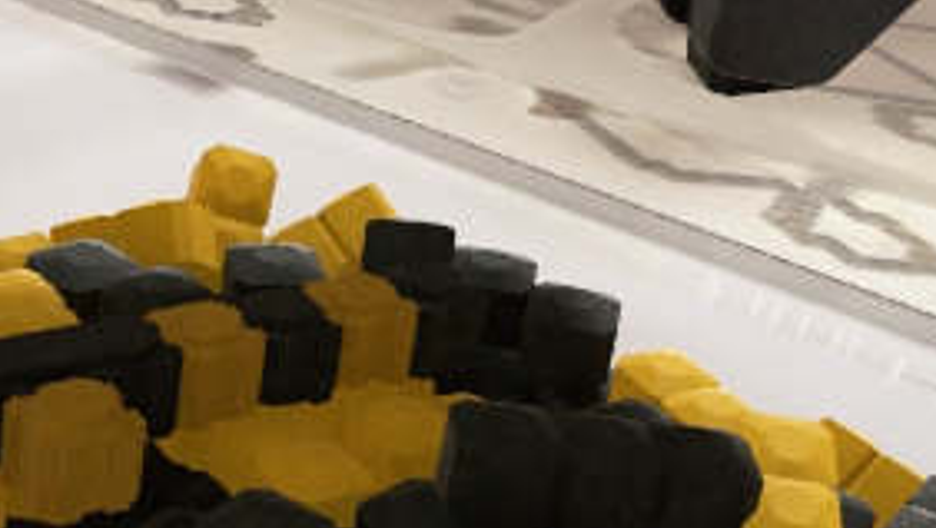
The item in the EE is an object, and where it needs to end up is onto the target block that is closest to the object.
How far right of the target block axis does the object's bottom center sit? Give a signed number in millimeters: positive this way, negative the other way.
-3.4
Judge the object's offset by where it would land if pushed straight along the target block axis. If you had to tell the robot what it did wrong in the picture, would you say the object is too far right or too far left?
I'd say it's too far left.
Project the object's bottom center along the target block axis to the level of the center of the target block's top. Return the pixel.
(681, 377)
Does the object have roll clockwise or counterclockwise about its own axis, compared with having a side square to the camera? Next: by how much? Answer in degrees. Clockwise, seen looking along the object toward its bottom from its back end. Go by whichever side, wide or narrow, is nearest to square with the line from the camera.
20° counterclockwise
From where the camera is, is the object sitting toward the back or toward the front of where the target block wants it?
back
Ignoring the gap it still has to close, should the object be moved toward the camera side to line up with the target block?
Yes
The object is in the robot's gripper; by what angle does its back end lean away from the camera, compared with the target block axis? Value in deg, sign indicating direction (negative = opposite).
-7
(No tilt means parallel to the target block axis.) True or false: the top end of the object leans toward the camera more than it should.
True
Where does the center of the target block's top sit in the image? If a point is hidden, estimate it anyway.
(716, 402)
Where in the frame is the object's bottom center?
(748, 70)
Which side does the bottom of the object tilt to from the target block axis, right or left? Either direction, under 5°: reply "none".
Right
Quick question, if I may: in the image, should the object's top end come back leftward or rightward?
It should come back 8° rightward.
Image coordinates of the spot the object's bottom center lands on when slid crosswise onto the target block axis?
(787, 90)
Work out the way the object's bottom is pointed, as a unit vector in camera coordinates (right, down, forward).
[0.03, 0.87, 0.48]
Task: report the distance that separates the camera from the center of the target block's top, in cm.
16.7 cm
